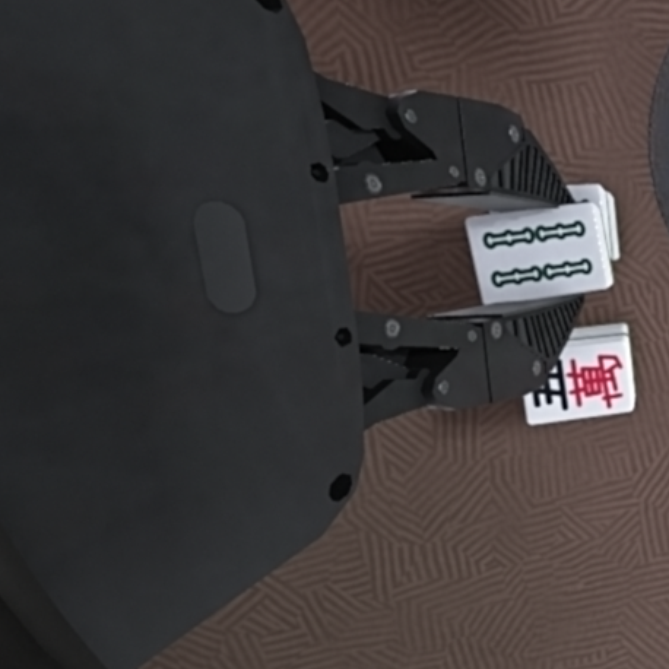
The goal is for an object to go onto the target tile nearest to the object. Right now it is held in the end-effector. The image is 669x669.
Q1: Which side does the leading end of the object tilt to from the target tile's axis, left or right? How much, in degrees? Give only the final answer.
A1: 0°

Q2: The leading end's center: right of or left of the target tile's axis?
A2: Right

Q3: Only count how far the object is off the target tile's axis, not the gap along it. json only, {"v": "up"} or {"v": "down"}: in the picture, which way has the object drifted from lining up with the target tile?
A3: {"v": "down"}

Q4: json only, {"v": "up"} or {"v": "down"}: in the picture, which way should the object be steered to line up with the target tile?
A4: {"v": "up"}

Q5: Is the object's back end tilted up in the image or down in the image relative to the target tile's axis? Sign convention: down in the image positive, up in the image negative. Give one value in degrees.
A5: 0

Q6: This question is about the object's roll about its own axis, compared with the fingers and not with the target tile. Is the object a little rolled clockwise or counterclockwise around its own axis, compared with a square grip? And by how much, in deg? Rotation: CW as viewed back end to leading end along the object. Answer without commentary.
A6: Counterclockwise, 6°

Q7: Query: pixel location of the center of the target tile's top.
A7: (548, 225)

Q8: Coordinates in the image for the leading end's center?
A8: (552, 254)

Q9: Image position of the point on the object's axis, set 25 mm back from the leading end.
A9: (538, 254)

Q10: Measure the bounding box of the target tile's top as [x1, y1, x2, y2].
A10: [485, 183, 608, 268]

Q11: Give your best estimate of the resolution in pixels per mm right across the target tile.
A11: 2.3

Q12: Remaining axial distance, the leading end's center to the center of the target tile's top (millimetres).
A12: Hard to tell from nearly end-on: roughly 0 to 13 mm. A look from the side would settle it.

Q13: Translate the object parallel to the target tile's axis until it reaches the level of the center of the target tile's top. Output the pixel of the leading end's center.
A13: (553, 254)

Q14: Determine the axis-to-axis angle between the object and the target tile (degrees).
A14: 0°
